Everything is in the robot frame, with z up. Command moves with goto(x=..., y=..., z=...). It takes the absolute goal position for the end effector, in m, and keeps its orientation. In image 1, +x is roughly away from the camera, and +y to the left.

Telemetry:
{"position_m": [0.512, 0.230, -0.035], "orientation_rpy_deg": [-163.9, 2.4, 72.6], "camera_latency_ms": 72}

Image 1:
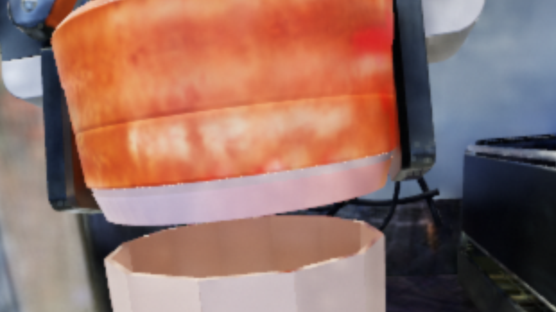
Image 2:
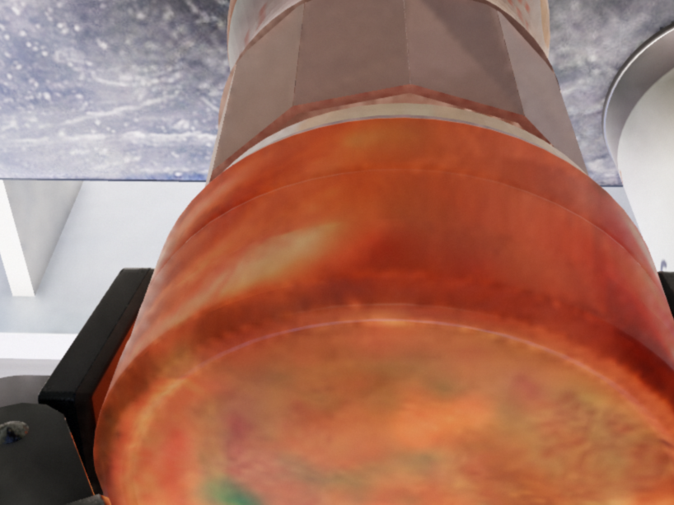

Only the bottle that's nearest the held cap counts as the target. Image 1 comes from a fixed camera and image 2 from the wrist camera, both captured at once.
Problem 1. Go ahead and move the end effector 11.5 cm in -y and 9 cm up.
goto(x=0.512, y=0.115, z=0.055)
